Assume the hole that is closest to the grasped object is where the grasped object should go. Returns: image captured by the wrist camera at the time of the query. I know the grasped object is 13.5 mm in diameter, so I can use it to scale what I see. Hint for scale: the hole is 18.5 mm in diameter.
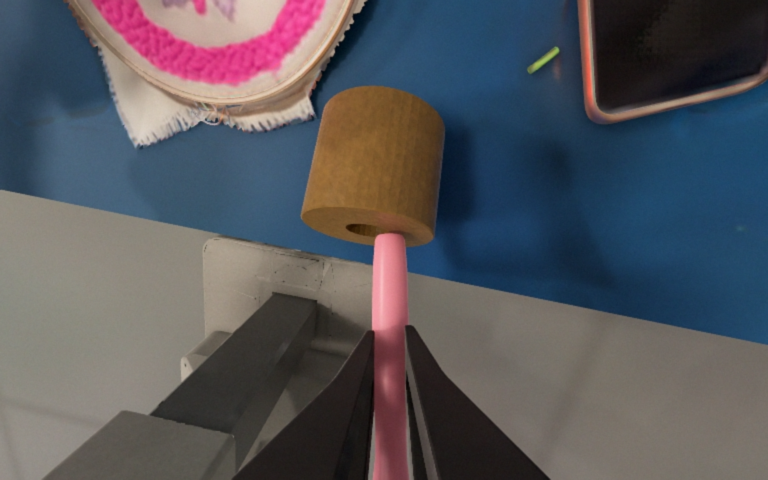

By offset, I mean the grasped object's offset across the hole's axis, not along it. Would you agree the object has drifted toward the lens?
Yes

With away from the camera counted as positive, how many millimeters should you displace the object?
6.2 mm

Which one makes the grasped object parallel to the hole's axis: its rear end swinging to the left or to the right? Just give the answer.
left

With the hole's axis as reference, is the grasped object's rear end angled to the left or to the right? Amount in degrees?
right, 8.0°

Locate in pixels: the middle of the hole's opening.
[367, 230]

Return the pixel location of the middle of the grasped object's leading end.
[389, 236]

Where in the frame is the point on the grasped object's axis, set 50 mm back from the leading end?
[390, 373]

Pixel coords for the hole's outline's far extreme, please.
[367, 236]

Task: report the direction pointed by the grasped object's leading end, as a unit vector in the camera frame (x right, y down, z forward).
[0.00, -0.97, 0.23]

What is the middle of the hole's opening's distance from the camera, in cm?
12.4 cm

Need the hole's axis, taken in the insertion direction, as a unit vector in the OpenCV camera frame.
[0.14, -0.96, 0.24]

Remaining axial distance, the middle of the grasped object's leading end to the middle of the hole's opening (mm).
2.7 mm

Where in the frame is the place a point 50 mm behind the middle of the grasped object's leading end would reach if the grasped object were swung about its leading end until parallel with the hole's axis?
[370, 372]

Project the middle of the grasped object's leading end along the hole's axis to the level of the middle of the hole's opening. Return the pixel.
[390, 230]
